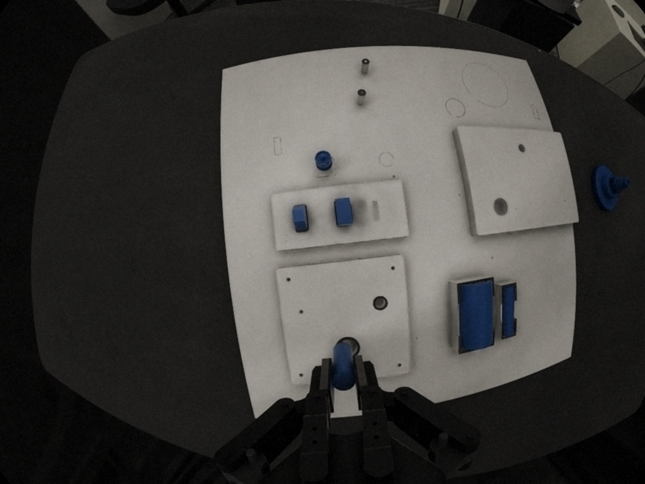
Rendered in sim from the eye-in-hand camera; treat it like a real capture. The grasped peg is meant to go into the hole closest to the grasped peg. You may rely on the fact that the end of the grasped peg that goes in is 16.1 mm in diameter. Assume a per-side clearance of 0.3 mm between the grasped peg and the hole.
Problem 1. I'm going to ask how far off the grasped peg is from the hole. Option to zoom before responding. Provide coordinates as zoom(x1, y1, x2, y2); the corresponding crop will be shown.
zoom(290, 310, 390, 410)
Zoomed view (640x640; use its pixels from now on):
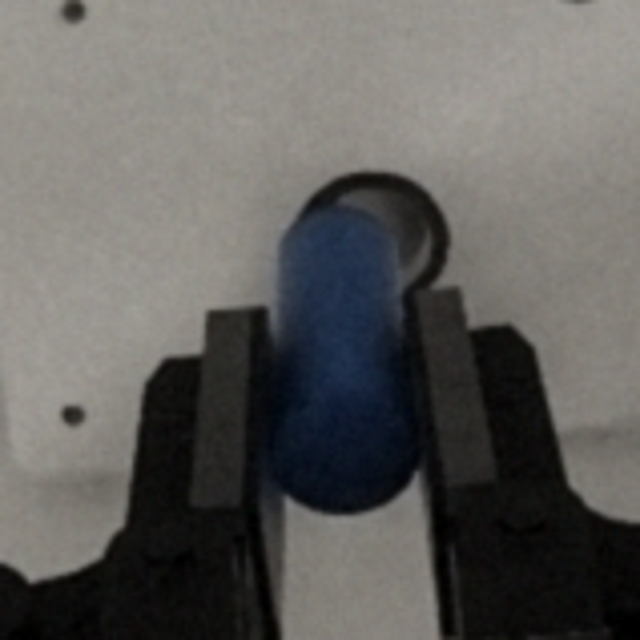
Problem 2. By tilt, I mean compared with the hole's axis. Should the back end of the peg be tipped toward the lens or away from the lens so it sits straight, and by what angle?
Toward the lens, 4°
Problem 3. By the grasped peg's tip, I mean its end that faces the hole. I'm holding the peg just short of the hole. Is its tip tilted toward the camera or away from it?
Toward the camera.
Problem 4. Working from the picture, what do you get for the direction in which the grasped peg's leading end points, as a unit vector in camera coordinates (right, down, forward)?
[0.05, -0.04, 1.00]
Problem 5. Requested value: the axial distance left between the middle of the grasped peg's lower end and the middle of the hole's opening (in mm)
12.3
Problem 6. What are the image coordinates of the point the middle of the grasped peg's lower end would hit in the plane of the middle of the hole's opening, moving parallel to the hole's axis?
[336, 227]
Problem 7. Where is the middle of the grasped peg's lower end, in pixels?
[337, 259]
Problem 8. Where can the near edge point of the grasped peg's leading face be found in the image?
[334, 204]
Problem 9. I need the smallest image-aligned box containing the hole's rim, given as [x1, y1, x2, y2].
[310, 188, 432, 299]
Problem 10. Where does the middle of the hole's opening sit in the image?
[371, 244]
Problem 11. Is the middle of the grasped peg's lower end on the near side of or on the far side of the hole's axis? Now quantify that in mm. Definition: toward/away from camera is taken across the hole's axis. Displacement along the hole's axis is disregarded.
2.9 mm to the near side
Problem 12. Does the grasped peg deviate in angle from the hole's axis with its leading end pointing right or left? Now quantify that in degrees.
1 degree left
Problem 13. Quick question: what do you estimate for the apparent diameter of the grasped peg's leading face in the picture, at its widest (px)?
122
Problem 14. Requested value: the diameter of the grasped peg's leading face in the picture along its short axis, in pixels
107
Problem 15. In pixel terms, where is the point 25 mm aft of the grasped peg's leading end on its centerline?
[341, 346]
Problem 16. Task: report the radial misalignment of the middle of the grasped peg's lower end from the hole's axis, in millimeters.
5.5
